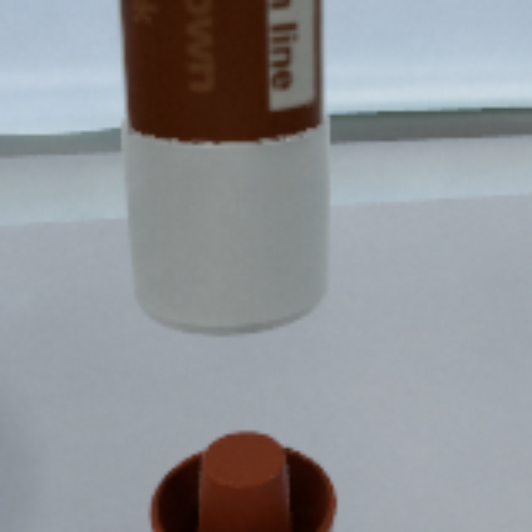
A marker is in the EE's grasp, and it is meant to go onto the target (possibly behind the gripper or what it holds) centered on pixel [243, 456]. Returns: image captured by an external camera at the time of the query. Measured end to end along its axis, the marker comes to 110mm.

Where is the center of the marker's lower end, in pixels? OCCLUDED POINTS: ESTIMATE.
[234, 294]
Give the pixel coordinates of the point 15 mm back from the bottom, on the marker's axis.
[227, 136]
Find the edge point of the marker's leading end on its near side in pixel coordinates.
[234, 339]
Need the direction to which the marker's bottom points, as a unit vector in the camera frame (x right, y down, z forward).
[-0.02, 0.95, 0.32]
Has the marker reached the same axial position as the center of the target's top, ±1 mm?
No
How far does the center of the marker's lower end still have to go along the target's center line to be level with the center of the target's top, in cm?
1.8 cm
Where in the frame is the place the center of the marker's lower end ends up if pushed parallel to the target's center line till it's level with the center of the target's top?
[237, 456]
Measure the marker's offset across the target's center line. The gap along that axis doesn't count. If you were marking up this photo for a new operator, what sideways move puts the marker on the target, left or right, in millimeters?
Right, 1 mm
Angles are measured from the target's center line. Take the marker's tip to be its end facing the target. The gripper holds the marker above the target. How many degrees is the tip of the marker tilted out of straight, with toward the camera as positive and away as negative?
+5.0°
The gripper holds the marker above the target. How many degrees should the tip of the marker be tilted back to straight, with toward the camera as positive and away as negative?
-5.0°
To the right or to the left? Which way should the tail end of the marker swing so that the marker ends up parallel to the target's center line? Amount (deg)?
Right, 1.2°
